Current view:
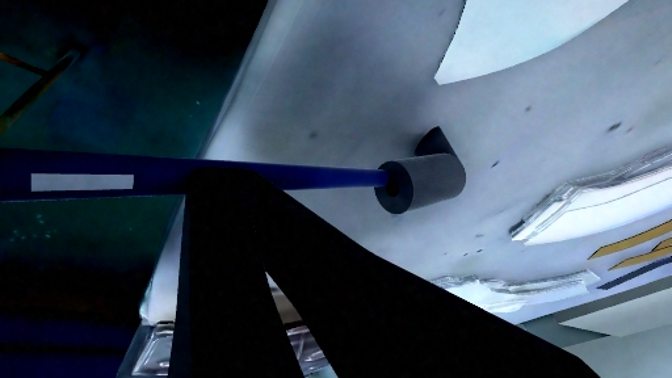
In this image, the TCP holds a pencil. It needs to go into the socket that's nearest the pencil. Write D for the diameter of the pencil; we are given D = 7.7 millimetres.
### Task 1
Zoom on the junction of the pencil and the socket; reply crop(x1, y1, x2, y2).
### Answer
crop(280, 120, 420, 260)
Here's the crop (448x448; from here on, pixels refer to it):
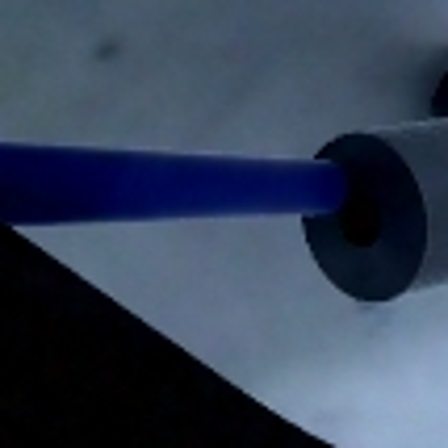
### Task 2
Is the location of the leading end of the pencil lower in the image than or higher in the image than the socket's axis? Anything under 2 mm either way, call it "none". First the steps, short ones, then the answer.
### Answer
Leading end at (329, 187), socket at (359, 218)
Gap along the axis ≈ 5.0 mm
Pushed straight in, it lands at (354, 182)
Its miss has a component of 36.1 px up in the image
Scale that way ≈ 7.0 px/mm
Offset = 36.1 / 7.0 = 5.2 mm
Answer: Higher
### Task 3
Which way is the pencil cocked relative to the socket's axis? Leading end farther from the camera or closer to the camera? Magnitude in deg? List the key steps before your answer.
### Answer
If it were straight, the pencil would be seen about 46° from end-on
It's seen about 29° from end-on
Its tail end leans 46 - 29 = 17° closer to the camera, so its leading end points farther from the camera
Answer: Farther, 17°
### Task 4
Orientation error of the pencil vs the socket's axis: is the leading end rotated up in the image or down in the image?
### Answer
Down
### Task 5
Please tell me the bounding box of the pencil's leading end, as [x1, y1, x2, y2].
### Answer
[308, 162, 351, 211]
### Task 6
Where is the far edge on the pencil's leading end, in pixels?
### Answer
(308, 191)
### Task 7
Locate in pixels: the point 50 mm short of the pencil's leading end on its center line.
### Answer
(77, 185)
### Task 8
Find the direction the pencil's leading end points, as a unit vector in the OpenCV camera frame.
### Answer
[0.62, -0.03, 0.79]
